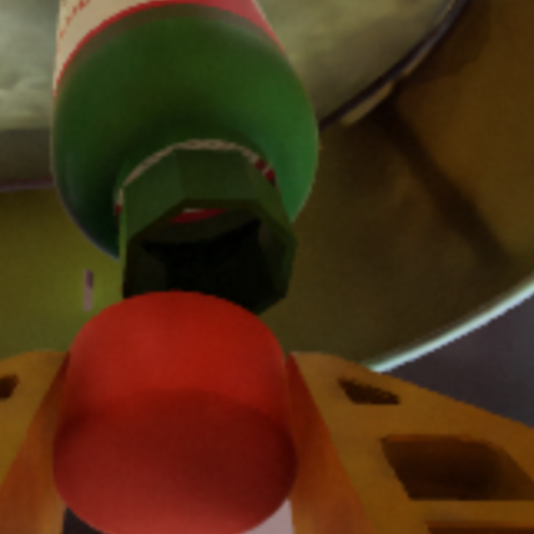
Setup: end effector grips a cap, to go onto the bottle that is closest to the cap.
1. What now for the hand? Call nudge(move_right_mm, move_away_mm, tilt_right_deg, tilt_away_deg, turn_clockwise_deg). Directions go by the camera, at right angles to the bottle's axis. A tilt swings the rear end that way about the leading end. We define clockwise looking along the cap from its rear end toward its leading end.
nudge(6.1, -12.8, 7, 0, 0)
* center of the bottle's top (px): (208, 270)
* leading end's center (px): (175, 370)
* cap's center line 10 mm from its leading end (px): (174, 440)
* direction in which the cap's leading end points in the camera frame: [0.00, -0.48, 0.88]
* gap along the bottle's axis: 3 mm
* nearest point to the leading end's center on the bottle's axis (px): (212, 285)
